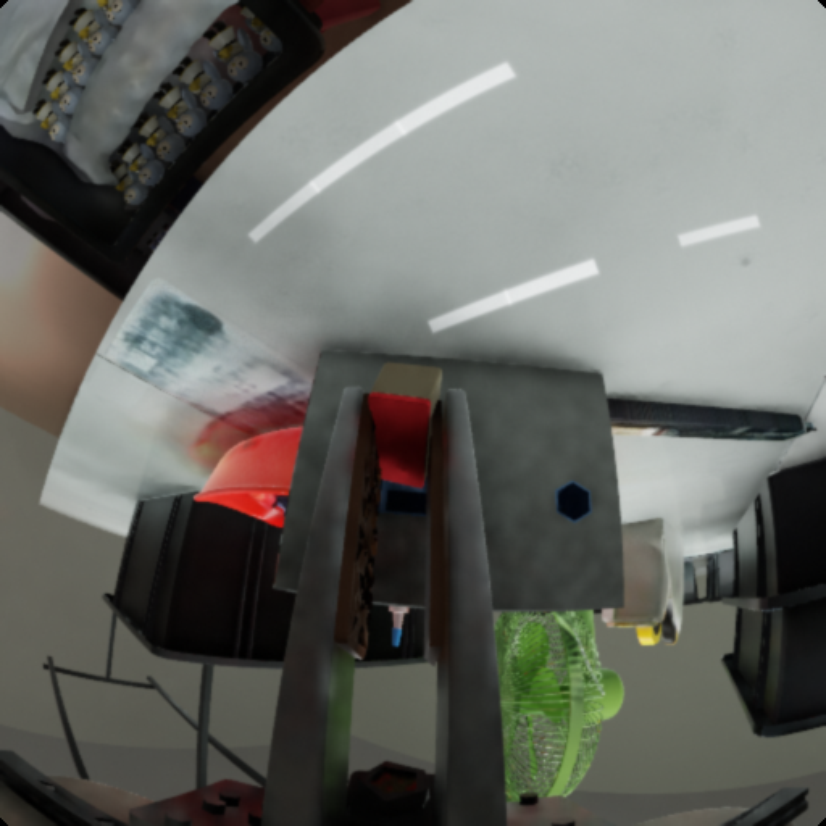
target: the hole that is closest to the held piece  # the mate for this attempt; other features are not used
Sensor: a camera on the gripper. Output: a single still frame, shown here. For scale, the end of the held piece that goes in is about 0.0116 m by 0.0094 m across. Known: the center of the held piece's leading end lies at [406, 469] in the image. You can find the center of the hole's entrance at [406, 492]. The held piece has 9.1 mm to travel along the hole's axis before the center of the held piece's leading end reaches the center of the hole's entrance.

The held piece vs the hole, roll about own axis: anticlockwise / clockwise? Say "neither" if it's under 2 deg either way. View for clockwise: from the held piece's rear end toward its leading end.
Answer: Clockwise
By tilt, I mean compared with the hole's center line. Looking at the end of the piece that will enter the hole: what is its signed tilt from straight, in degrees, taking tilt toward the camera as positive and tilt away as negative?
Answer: 10°
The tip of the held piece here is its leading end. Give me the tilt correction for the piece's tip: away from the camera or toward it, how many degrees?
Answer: Away from the camera, 10°
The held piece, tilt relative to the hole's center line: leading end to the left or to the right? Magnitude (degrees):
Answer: 0 deg
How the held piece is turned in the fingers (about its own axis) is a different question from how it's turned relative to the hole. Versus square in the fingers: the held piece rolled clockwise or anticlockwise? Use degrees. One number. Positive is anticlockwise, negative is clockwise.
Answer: -15
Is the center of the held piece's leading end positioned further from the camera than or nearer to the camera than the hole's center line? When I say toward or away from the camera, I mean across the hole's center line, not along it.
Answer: Further
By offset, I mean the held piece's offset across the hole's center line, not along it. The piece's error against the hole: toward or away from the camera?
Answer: Away
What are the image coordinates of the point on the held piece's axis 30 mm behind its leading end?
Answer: [403, 392]
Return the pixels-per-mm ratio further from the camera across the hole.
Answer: 3.5
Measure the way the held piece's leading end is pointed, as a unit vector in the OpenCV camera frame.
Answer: [0.01, 0.61, 0.80]
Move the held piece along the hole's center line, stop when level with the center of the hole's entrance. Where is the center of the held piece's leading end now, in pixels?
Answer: [406, 480]
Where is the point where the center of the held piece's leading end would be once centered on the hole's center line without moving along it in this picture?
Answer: [406, 482]
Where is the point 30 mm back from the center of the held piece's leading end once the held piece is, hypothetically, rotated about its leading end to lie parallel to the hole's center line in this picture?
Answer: [405, 415]
